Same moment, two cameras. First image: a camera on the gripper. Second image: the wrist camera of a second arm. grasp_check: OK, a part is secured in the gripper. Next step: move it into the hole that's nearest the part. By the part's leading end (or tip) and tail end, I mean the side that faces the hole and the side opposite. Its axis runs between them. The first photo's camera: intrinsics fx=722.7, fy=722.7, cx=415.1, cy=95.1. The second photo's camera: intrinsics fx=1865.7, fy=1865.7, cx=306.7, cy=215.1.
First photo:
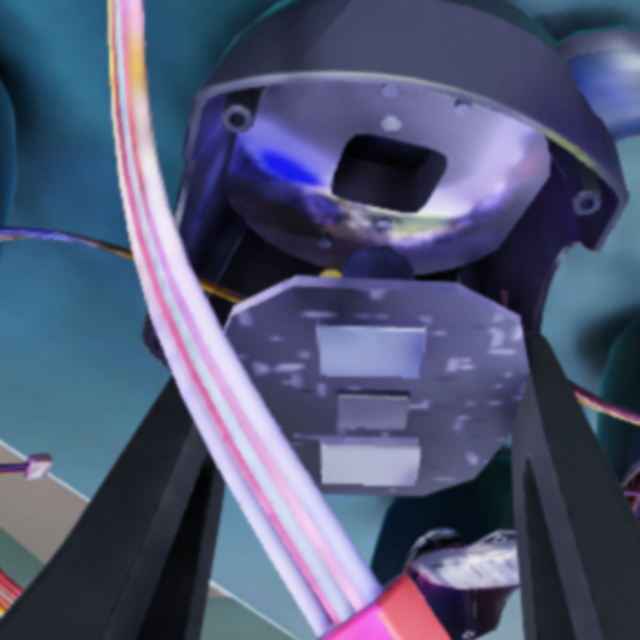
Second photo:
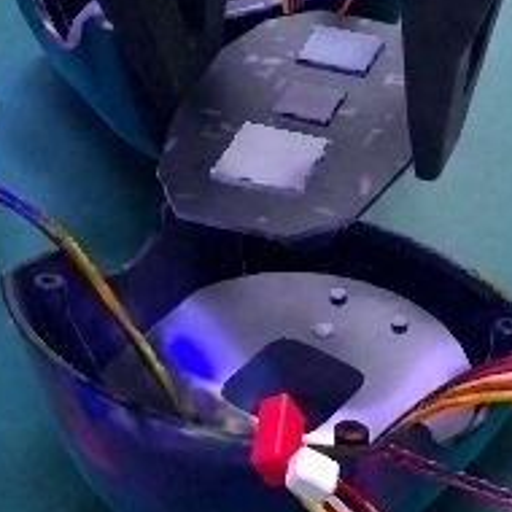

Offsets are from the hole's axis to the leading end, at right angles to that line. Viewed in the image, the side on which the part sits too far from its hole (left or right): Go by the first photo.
Left
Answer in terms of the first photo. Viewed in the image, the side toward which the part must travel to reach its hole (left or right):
Right
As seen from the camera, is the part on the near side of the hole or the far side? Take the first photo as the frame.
near
